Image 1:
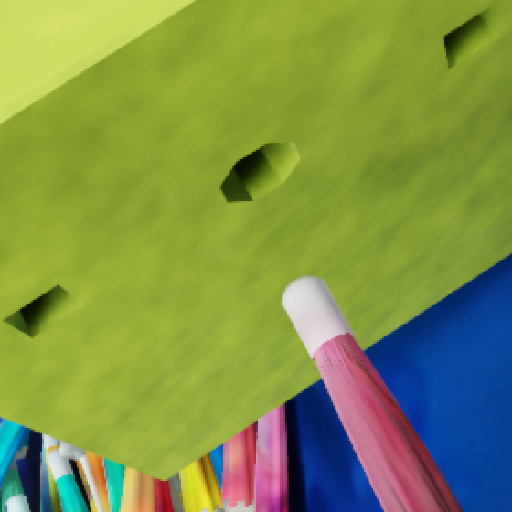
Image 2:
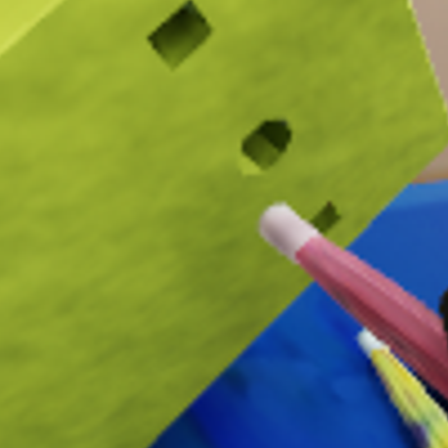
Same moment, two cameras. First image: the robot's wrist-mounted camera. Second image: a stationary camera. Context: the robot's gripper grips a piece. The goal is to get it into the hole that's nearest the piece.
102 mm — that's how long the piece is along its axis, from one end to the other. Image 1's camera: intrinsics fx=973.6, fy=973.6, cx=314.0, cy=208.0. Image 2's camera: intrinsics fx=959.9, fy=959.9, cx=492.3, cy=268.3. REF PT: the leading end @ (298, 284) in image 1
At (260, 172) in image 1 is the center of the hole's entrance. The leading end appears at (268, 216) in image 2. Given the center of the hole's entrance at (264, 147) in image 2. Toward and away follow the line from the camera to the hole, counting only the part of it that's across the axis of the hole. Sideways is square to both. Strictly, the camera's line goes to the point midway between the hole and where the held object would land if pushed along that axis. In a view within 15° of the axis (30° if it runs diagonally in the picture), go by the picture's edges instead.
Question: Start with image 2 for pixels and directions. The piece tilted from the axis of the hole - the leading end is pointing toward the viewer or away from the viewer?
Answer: Away
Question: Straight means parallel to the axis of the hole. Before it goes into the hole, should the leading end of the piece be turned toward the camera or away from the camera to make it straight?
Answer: toward
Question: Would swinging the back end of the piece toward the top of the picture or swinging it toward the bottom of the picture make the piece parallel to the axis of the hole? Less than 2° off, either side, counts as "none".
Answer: Down
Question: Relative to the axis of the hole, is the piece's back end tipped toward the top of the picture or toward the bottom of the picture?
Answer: Up
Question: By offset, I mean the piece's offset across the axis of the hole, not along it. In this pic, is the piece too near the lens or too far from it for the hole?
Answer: Too near
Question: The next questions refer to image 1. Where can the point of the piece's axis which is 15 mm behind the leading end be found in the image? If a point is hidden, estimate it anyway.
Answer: (363, 402)
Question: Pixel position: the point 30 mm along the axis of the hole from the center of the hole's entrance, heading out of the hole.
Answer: (416, 408)
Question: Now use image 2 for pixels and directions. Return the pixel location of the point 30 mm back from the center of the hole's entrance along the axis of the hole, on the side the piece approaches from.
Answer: (414, 278)
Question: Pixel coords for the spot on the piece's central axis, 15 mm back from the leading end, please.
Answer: (346, 279)
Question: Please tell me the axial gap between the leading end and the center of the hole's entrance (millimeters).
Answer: 10.2 mm
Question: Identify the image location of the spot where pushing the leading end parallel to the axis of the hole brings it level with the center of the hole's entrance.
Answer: (219, 172)
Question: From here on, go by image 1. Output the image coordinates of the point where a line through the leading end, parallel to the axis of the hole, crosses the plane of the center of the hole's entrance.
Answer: (253, 213)
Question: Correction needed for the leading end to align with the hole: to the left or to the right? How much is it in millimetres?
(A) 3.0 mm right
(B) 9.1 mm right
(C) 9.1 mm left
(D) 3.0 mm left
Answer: A
